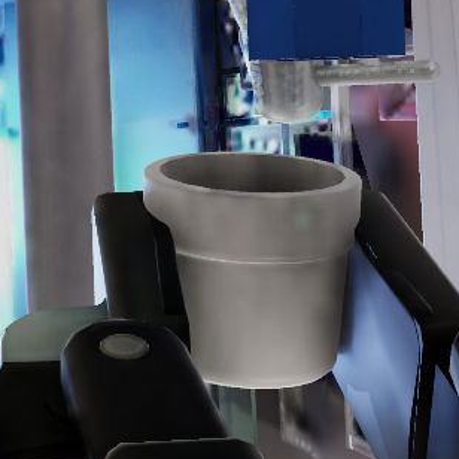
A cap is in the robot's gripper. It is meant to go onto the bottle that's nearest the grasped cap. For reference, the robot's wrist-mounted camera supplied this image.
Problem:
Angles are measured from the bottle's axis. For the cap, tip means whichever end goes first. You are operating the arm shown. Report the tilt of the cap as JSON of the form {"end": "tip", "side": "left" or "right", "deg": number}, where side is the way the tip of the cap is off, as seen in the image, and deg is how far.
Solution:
{"end": "tip", "side": "right", "deg": 4}
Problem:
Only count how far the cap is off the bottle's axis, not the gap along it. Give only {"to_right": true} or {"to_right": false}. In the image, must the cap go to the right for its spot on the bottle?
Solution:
{"to_right": true}
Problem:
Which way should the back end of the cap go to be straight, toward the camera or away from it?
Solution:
Toward the camera, by 9°.
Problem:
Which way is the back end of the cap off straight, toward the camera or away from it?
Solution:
Away from the camera, by 9°.
